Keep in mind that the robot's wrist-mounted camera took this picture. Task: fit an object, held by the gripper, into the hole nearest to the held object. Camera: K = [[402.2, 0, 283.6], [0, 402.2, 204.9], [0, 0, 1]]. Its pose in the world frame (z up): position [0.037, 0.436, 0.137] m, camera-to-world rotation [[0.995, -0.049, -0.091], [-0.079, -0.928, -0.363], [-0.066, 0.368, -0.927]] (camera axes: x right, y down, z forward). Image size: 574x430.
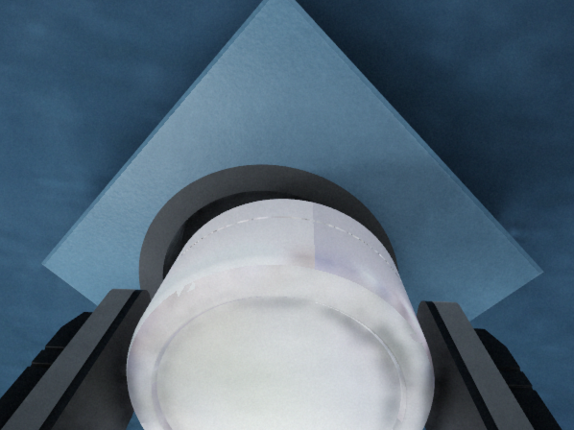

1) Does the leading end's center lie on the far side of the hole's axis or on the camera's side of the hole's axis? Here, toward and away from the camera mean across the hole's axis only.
Camera's side
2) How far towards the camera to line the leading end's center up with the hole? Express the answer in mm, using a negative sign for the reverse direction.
-6.9
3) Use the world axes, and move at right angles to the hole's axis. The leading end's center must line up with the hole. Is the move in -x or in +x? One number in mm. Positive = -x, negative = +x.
6.9
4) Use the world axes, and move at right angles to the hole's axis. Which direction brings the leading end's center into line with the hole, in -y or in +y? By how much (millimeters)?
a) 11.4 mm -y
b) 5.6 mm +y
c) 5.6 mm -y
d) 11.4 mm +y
c
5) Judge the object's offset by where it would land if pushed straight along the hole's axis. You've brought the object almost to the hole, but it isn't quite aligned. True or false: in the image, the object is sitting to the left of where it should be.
False
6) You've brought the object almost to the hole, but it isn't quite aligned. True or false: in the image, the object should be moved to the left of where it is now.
True
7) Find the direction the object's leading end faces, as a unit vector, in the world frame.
[-0.02, 0.00, -1.00]
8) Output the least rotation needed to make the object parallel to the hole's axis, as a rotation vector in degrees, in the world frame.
[0, -1, 0]
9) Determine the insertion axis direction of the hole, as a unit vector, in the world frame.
[0.00, 0.00, -1.00]
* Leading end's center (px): (284, 303)
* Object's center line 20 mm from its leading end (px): (280, 358)
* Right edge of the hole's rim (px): (371, 306)
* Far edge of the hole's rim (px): (255, 370)
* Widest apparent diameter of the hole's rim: 212 px
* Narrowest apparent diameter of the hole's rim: 179 px
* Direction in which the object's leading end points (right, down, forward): [0.05, -0.37, 0.93]
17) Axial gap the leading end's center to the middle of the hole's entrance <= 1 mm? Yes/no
No
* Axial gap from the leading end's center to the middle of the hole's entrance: 14.9 mm
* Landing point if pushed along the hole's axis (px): (288, 273)
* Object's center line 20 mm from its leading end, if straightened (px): (278, 358)
